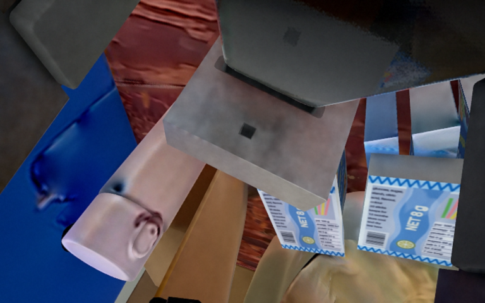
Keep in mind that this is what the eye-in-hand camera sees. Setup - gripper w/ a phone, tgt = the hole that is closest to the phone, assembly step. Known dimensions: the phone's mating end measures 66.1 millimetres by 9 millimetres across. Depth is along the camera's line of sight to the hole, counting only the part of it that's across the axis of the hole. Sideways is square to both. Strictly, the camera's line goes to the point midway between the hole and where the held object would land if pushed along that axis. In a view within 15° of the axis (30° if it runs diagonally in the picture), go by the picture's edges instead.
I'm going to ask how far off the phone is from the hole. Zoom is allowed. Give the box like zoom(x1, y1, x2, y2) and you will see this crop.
zoom(150, 0, 400, 250)
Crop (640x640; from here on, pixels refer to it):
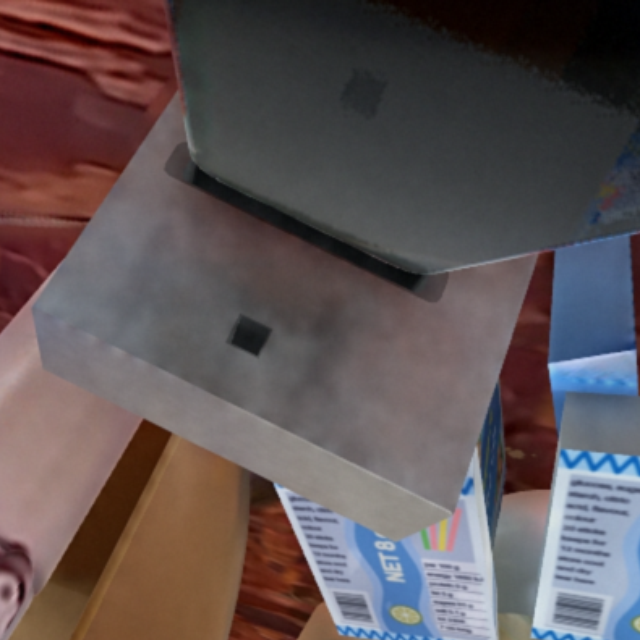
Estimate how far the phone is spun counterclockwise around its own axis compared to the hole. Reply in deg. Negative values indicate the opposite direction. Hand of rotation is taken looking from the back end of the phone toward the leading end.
2
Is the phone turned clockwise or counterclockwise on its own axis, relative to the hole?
Counterclockwise
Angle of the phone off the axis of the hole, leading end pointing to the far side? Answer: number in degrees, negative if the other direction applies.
25
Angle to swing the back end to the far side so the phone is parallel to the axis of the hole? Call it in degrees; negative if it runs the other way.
25
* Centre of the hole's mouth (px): [307, 221]
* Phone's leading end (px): [313, 209]
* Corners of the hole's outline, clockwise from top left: [197, 148], [433, 263], [421, 295], [179, 177]
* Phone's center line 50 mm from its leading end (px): [359, 154]
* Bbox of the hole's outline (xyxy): [179, 148, 433, 295]
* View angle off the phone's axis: 14°
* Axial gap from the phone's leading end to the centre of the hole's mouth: 5.3 mm
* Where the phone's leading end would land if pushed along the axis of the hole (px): [307, 221]
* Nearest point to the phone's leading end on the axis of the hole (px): [313, 208]
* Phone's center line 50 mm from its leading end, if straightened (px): [384, 51]
